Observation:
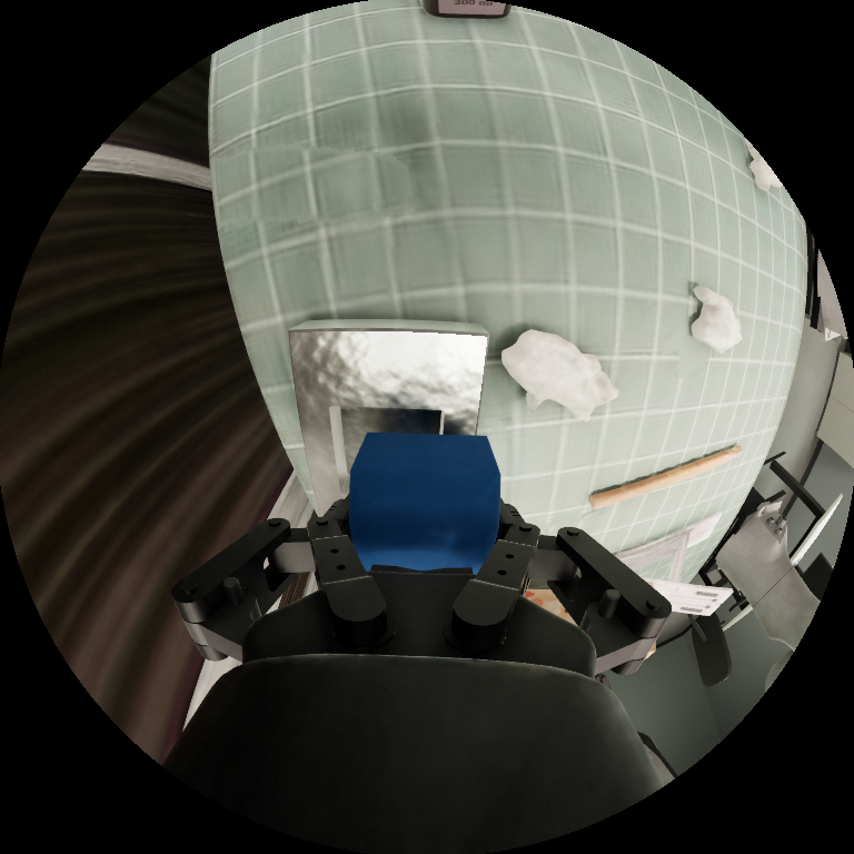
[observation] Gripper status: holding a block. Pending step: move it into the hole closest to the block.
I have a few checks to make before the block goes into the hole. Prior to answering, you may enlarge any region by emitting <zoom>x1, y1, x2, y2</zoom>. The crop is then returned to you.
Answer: <zoom>270, 360, 570, 660</zoom>
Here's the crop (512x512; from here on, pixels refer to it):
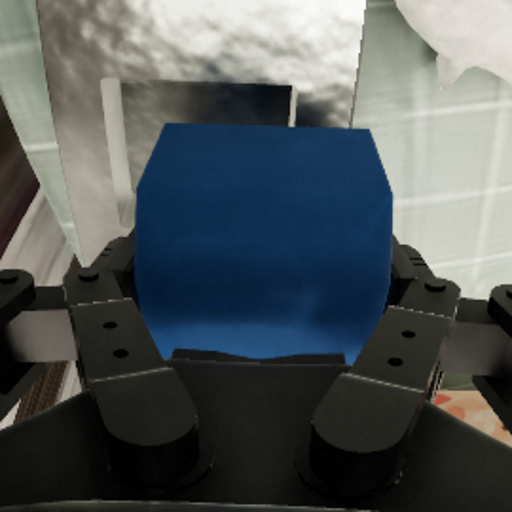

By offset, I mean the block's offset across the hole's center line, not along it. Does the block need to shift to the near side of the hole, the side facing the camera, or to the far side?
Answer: near

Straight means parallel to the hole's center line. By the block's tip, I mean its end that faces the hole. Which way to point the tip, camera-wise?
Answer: Toward the camera.

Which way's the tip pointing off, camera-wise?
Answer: Away from the camera.

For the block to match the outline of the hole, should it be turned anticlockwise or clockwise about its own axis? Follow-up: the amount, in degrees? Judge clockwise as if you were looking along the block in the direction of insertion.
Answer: 1 degree clockwise

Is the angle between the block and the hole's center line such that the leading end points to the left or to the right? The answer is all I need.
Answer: Right

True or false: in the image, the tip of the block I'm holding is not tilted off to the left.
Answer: True

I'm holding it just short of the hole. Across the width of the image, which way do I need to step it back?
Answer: To the left.

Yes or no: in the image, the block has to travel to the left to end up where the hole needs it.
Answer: Yes
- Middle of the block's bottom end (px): [265, 211]
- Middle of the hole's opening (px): [198, 164]
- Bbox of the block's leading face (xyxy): [163, 122, 371, 281]
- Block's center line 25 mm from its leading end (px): [263, 261]
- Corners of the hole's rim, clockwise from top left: [100, 78], [297, 85], [284, 236], [120, 227]
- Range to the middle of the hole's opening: 18.2 cm
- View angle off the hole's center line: 35 degrees
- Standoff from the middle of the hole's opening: 19.4 mm
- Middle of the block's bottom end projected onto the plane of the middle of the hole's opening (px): [265, 177]
